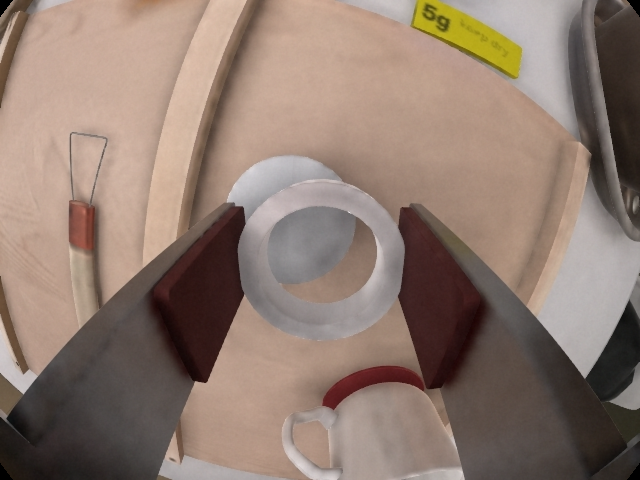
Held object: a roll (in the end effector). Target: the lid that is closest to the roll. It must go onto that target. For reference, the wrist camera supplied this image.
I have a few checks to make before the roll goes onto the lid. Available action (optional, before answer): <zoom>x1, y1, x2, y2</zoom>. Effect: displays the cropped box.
<zoom>140, 40, 480, 380</zoom>
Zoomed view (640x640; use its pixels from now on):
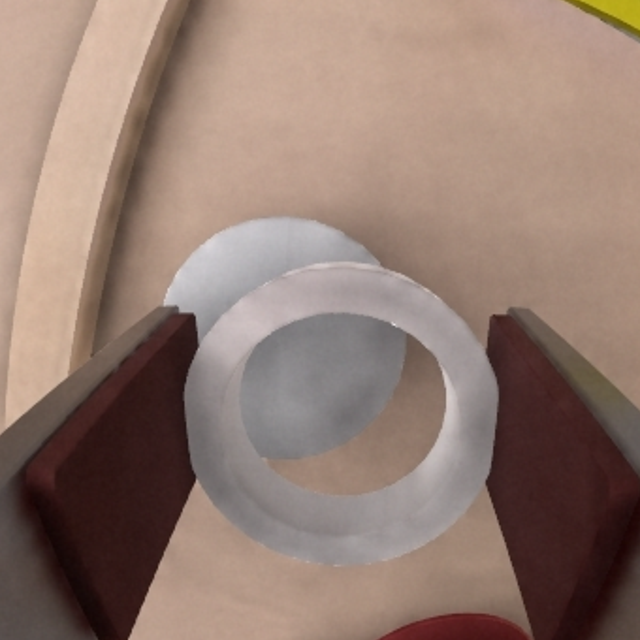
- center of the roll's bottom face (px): (342, 403)
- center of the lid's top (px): (280, 345)
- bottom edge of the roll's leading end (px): (342, 523)
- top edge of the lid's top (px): (277, 216)
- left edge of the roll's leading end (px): (205, 401)
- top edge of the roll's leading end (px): (342, 261)
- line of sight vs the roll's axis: 19.4°
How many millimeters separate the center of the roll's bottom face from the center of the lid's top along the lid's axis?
Can't tell exactly when looking along the axis: probably 9 to 20 mm. A look from the side would settle it.
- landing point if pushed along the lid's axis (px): (337, 373)
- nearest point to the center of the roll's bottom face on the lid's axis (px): (272, 370)
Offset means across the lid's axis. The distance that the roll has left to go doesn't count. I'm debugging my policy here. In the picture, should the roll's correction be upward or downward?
Upward
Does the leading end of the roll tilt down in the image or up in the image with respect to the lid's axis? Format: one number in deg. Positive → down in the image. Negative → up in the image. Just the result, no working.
-0.1
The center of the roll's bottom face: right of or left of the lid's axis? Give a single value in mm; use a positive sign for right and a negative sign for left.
11
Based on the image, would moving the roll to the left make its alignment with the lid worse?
No
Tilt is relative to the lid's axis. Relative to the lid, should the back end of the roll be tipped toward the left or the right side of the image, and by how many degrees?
Toward the right side, 4.5 degrees
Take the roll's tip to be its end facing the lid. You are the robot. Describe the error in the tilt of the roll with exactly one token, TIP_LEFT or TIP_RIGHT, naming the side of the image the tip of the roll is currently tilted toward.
TIP_RIGHT
